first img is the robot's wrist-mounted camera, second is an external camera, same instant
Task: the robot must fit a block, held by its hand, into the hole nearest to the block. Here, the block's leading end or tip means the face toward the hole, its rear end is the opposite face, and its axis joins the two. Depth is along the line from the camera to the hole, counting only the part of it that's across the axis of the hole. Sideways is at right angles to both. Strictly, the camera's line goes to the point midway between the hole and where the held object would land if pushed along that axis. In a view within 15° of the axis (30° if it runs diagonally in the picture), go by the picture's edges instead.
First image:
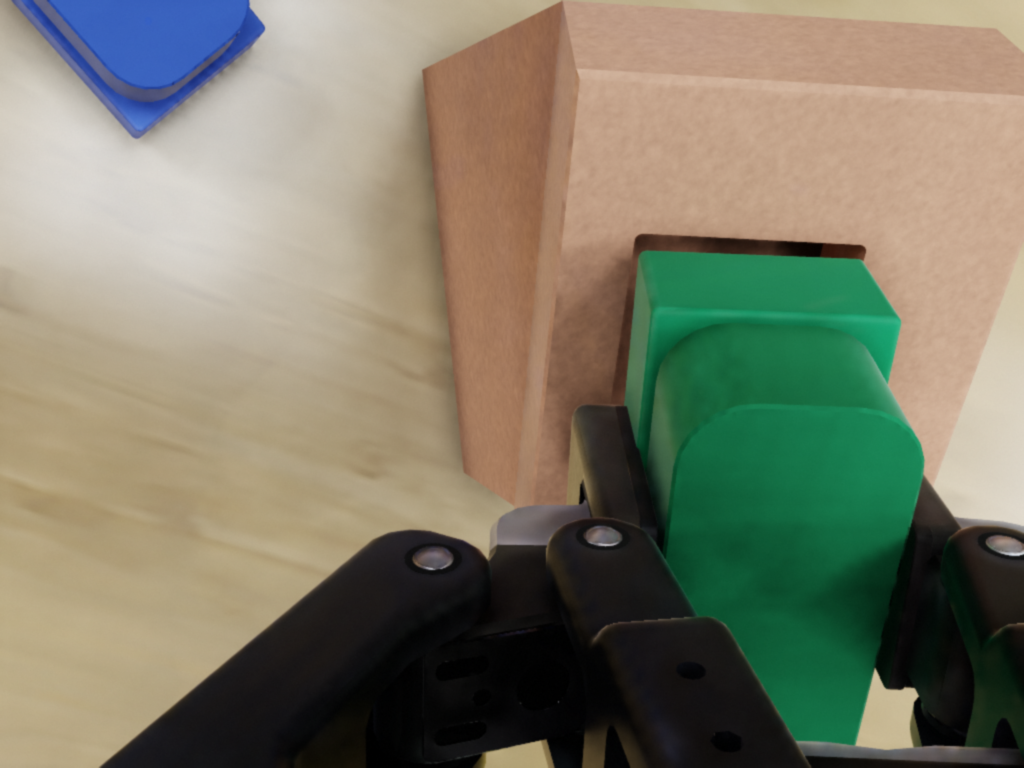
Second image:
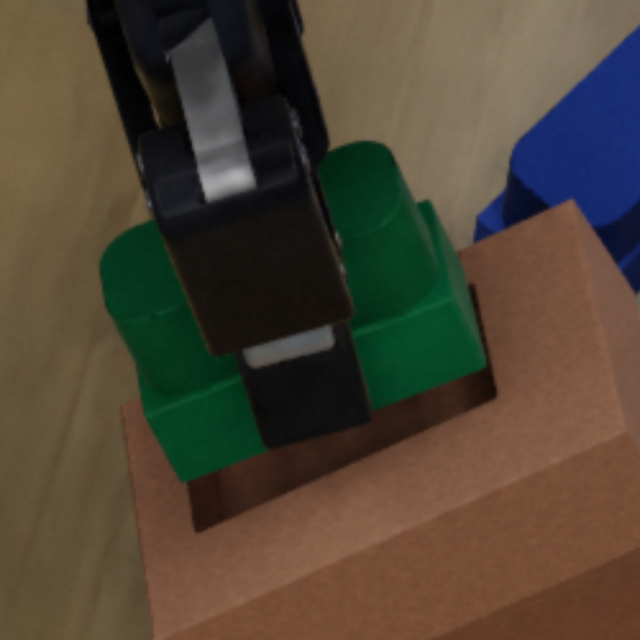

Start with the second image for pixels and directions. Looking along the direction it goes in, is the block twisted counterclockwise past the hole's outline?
Yes.
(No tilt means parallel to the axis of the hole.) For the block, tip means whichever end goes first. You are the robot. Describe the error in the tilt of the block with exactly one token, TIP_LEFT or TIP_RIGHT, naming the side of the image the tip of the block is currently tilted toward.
TIP_LEFT
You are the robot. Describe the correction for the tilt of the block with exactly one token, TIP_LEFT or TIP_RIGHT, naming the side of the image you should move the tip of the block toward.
TIP_RIGHT
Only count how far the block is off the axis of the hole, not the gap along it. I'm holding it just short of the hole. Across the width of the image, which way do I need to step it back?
To the left.
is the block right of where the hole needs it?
yes
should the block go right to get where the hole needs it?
no
